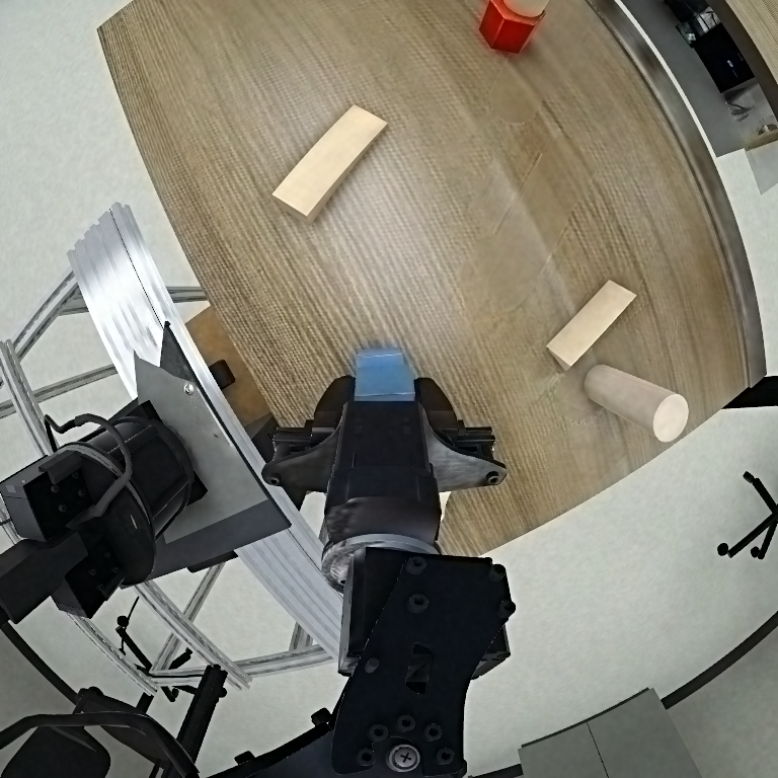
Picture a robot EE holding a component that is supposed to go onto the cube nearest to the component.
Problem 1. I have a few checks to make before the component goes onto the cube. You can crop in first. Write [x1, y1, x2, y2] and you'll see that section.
[350, 330, 460, 440]
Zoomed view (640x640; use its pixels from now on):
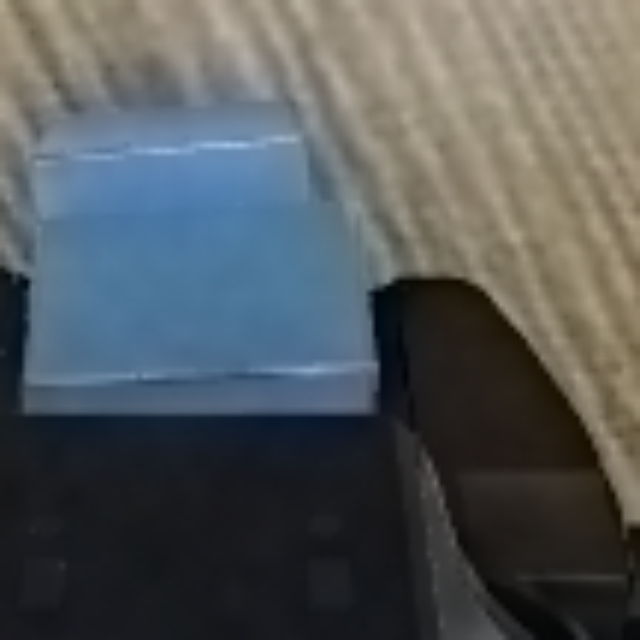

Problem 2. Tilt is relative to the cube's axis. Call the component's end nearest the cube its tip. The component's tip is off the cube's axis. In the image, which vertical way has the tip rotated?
Up

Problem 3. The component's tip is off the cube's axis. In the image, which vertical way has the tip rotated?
Up

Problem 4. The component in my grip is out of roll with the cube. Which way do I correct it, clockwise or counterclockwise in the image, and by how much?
Counterclockwise, by 3°.

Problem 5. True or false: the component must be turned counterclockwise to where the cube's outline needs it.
True

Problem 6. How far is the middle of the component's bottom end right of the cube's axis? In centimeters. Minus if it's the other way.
0.3

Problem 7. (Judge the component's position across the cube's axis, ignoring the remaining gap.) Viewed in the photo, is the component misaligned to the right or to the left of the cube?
Right

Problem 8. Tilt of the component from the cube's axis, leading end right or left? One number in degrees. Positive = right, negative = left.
0

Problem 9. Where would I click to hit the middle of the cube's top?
(180, 285)

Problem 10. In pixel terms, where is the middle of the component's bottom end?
(204, 339)

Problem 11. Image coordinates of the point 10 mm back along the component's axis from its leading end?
(204, 395)

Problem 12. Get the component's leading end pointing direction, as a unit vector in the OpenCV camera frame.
[-0.01, -0.51, 0.86]

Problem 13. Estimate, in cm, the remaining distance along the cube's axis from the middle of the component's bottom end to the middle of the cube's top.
Unclear from nearly end-on: probably 0.2 to 2.7 cm. A look from the side would help.

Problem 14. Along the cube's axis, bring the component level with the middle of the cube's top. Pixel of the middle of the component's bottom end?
(206, 289)

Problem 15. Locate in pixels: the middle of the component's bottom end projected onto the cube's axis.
(175, 335)
